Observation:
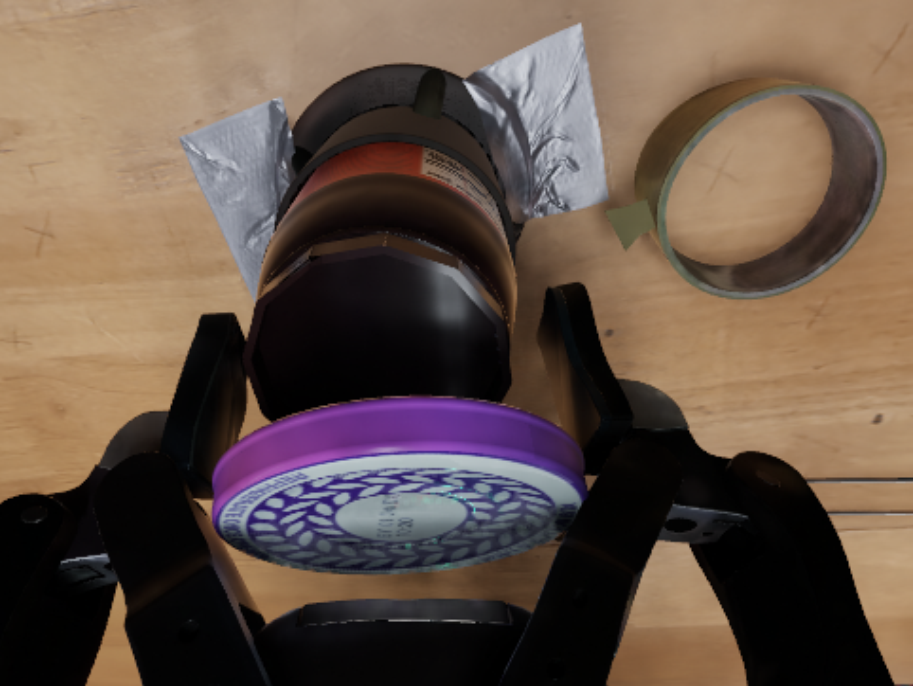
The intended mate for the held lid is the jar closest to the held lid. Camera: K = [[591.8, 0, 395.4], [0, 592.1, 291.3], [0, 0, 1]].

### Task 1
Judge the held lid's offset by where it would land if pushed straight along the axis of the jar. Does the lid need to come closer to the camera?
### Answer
Yes.
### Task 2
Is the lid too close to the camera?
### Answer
No.
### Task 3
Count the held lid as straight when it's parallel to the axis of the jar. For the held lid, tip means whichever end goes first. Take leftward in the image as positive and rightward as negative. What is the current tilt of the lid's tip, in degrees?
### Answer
8°
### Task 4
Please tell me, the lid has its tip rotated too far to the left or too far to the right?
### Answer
Too far to the left.
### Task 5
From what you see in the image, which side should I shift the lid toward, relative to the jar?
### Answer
The left
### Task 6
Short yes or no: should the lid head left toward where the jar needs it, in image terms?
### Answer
Yes
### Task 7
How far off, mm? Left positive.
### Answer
-7.2 mm
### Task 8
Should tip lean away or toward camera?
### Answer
away
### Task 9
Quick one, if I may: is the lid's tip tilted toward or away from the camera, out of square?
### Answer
Toward
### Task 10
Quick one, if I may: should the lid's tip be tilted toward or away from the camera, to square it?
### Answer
Away
